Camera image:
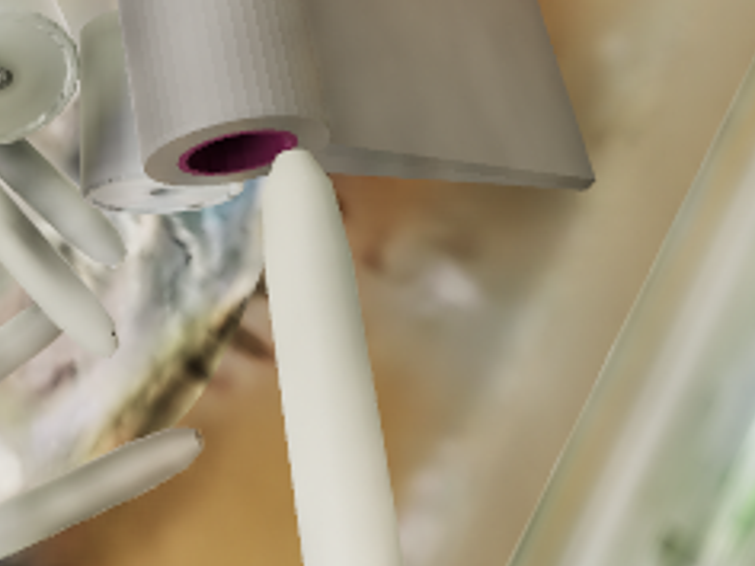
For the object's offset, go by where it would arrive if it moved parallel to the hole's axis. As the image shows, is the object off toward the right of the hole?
Yes

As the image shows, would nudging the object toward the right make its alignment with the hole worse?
Yes

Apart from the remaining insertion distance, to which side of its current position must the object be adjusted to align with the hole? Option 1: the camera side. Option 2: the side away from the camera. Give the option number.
2

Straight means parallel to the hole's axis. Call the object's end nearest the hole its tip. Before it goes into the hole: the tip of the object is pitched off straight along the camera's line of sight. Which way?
Away from the lens

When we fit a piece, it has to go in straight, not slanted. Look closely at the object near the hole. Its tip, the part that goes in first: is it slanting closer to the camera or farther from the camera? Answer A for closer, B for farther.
B

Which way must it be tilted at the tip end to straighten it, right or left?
left

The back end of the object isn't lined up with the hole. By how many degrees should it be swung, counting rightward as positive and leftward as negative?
+3°

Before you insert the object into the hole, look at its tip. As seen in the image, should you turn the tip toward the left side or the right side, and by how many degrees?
The left side, 3 degrees
